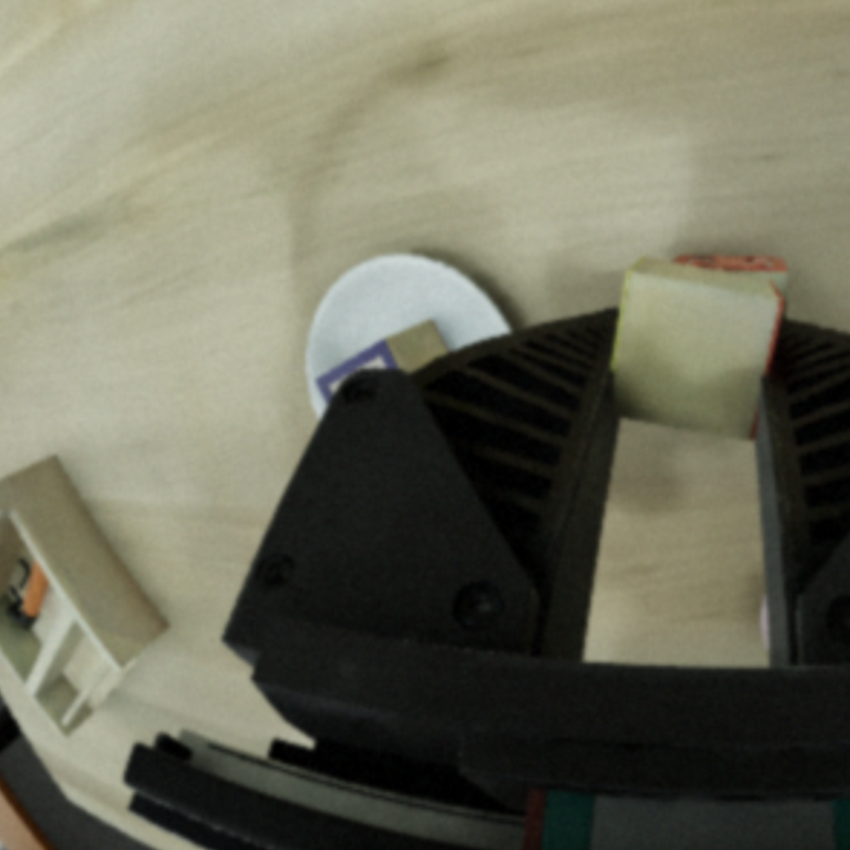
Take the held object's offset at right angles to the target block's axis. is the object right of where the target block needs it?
no

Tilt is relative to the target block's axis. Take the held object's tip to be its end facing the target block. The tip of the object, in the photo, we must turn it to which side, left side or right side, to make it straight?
right

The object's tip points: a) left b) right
a

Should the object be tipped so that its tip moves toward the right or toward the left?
Its tip should move toward the right.

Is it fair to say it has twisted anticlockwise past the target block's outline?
No

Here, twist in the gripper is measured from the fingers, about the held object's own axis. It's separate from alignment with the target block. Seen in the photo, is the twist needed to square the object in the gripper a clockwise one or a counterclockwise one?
It's a counterclockwise twist.

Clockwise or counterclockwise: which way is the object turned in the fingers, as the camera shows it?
clockwise

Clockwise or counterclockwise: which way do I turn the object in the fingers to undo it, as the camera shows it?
counterclockwise

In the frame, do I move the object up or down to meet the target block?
down

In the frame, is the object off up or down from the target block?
up
